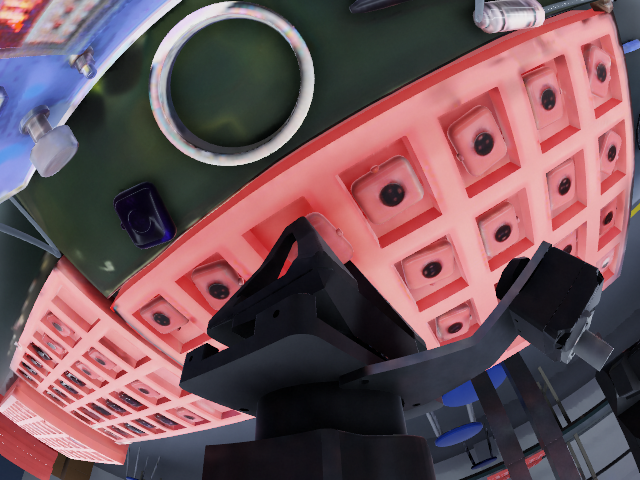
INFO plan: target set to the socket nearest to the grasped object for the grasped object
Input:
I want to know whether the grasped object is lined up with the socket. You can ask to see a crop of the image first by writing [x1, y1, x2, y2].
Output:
[170, 110, 440, 380]
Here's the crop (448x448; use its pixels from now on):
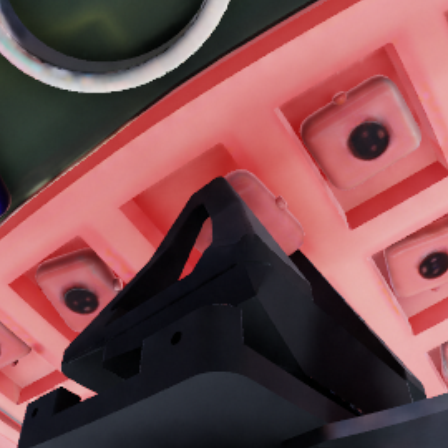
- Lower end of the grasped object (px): (241, 223)
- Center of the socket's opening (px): (214, 233)
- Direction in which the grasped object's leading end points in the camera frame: [-0.13, -0.56, 0.82]
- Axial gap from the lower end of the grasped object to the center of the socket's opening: 4 mm
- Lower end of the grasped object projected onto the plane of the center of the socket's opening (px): (240, 218)

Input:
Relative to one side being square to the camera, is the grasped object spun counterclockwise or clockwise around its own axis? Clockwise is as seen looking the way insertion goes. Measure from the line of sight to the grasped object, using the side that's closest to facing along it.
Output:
Counterclockwise

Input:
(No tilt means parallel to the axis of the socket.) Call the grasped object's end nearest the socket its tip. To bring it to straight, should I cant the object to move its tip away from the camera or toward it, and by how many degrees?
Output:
Tip away from the camera, 3°

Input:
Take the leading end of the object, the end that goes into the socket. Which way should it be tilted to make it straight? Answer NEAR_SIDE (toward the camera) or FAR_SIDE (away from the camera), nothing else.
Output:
FAR_SIDE

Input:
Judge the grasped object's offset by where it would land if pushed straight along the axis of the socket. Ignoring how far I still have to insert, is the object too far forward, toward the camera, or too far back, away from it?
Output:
It's too far forward.

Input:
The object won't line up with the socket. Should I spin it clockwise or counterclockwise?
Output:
Spin it 7° clockwise.

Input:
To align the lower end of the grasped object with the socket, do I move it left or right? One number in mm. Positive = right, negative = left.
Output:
-11
